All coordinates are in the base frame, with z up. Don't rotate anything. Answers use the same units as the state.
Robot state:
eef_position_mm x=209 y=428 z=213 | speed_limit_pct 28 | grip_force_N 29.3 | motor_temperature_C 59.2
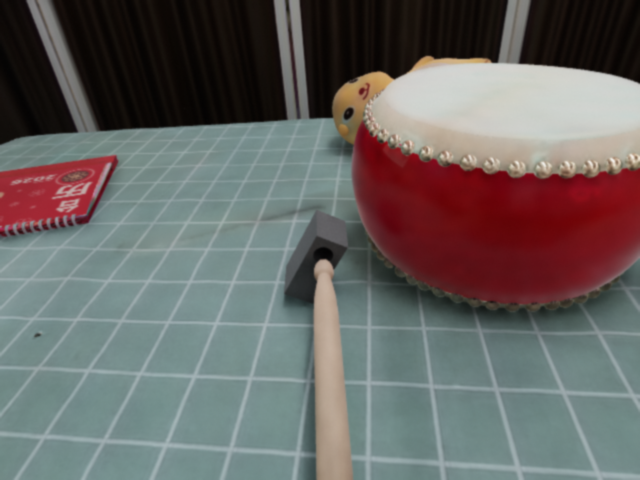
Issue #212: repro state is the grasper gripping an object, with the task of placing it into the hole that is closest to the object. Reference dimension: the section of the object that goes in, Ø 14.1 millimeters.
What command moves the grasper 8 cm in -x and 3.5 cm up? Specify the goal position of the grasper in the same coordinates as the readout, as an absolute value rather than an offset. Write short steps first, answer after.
Now at x=209 y=428 z=213
Move by x=-80 y=0 z=35
x: 209 - 80 = 129
y: 428 + 0 = 428
z: 213 + 35 = 248
Final answer: x=129 y=428 z=248
